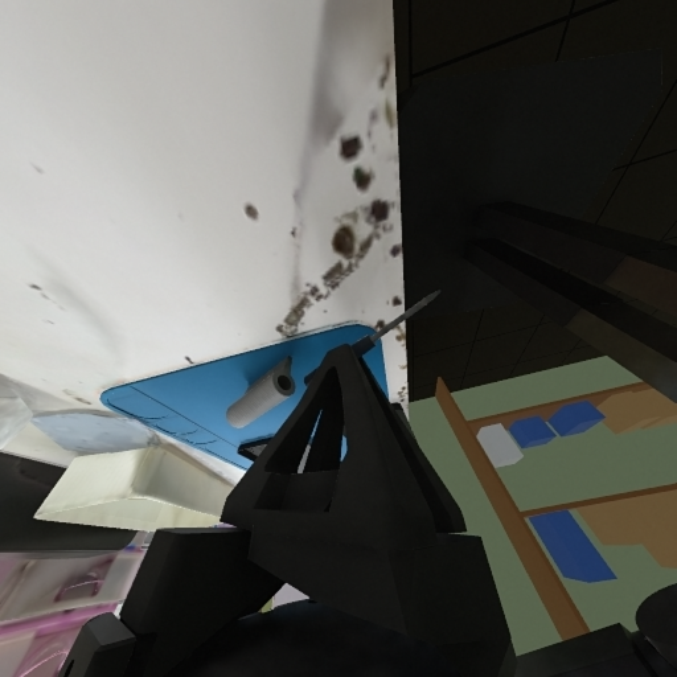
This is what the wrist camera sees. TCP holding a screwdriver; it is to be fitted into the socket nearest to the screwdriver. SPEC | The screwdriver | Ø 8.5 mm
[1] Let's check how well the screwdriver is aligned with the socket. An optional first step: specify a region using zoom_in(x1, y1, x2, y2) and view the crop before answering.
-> zoom_in(220, 310, 360, 450)
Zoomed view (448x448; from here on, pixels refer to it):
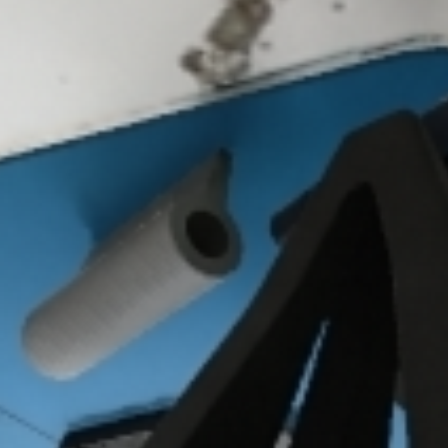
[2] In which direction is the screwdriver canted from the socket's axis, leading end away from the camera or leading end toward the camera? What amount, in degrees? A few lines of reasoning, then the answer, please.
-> If it were straight, the screwdriver would be seen about 54° from end-on
It's seen about 58° from end-on
Its rear end leans 58 - 54 = 4° away from the camera, so its leading end points toward the camera
Answer: 4° toward
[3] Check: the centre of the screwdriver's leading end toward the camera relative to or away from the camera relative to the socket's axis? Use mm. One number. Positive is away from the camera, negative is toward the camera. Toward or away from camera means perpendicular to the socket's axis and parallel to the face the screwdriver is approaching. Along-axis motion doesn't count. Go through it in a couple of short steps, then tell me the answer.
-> Leading end at [282, 235], socket at [208, 233]
Gap along the axis ≈ 8.3 mm
Pushed straight in, it lands at [252, 255]
Its miss has a component of 25.2 px away from the camera
Scale that way ≈ 3.64 px/mm
Offset = 25.2 / 3.64 = 6.9 mm
Answer: 6.9
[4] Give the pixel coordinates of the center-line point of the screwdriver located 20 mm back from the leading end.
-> [365, 179]
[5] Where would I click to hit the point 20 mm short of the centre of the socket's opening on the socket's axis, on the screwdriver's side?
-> [284, 179]
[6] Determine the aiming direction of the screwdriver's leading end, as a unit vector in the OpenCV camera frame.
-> [-0.77, 0.55, 0.31]
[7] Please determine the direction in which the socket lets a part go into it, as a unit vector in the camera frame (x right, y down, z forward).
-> [-0.75, 0.54, 0.38]
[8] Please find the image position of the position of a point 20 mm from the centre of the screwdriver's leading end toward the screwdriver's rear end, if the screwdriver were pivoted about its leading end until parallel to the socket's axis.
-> [361, 182]
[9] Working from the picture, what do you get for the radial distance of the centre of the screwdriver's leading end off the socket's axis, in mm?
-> 10.5
